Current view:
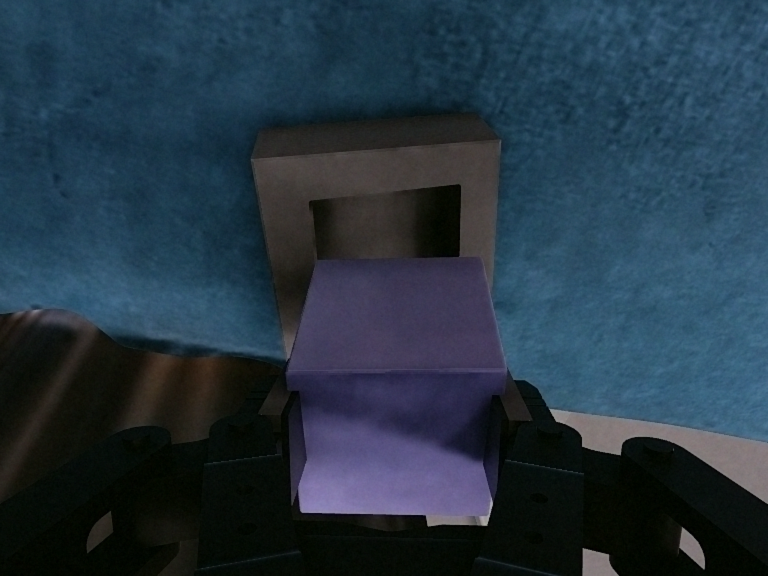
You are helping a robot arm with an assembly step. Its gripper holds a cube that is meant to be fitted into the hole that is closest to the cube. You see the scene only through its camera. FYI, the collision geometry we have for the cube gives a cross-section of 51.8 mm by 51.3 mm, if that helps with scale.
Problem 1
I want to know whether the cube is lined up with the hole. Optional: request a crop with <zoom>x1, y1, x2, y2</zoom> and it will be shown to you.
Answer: <zoom>140, 60, 560, 480</zoom>
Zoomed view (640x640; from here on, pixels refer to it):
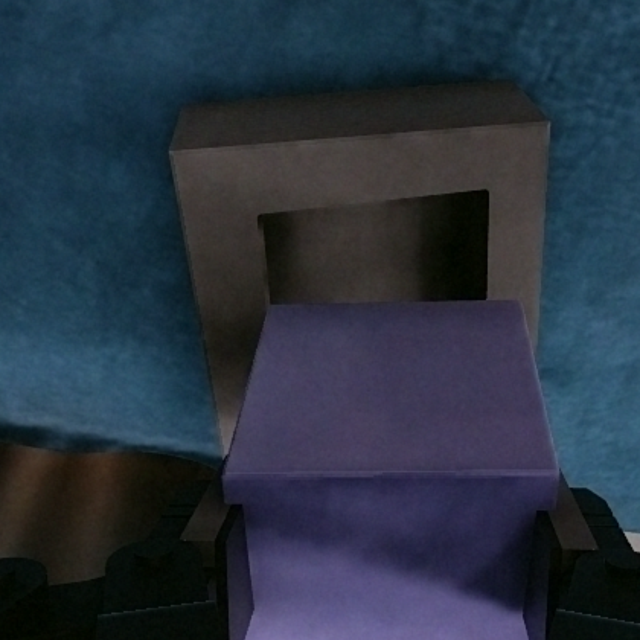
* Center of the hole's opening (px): [376, 305]
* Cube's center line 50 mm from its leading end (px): [385, 584]
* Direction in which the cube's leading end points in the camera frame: [0.04, -0.53, 0.84]
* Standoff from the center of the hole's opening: 33 mm
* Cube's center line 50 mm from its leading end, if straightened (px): [428, 579]
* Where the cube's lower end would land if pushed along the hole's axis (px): [375, 327]

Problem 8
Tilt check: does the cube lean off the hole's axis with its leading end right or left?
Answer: Right

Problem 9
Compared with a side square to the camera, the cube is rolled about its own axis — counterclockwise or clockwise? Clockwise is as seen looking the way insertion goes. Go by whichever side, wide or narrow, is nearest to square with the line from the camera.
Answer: Counterclockwise

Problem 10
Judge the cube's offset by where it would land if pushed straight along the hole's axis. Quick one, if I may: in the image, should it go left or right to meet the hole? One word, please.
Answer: right

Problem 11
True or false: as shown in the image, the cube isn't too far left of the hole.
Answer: False

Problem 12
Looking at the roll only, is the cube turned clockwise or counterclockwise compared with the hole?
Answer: Clockwise

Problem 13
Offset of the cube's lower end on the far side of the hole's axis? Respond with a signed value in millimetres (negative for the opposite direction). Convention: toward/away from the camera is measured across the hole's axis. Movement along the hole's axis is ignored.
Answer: 6

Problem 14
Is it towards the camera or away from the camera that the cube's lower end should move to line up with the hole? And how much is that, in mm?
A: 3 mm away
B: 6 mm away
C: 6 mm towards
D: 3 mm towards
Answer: C
